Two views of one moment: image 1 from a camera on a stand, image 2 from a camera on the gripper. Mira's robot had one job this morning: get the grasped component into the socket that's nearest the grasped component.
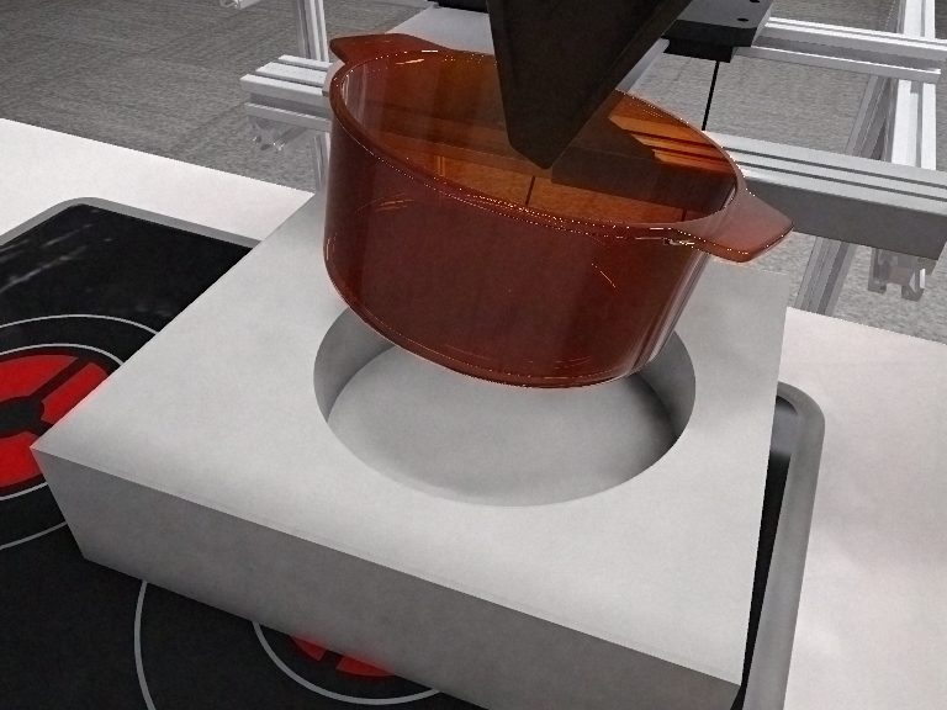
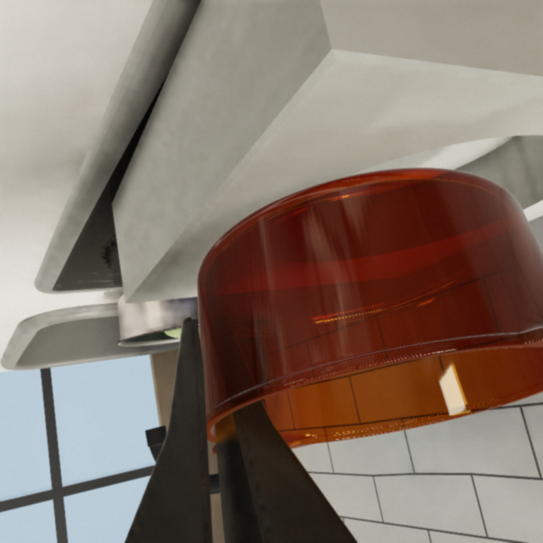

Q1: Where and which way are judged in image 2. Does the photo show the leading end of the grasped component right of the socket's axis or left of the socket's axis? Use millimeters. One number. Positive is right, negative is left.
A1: -16.8
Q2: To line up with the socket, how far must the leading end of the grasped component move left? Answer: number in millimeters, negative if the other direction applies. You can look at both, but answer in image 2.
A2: -16.8
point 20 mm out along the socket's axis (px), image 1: [507, 284]
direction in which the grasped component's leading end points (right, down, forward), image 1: [-0.22, 0.79, 0.58]
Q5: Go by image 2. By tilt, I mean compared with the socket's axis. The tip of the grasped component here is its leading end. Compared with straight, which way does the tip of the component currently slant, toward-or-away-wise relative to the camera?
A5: Away from the camera
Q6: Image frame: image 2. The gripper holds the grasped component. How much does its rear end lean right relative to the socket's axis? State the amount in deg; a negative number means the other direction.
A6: 1
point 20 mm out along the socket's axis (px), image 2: [431, 288]
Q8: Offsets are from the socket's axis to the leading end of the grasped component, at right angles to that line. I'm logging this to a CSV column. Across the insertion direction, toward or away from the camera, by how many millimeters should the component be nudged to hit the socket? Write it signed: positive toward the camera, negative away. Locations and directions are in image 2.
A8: -4.7
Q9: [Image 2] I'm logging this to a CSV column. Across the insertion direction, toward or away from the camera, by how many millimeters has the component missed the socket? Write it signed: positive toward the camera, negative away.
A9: 4.7
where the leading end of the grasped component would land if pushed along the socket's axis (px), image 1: [497, 312]
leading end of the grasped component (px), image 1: [498, 283]
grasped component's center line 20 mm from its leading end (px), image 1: [519, 205]
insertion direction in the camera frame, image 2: [-0.19, -0.96, 0.22]
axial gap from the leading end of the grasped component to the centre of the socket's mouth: 8.5 mm
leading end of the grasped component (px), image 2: [354, 257]
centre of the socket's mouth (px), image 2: [412, 214]
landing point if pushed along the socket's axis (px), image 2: [346, 225]
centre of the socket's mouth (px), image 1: [503, 359]
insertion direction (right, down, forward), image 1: [-0.01, 0.77, 0.63]
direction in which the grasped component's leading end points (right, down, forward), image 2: [-0.15, -0.89, 0.42]
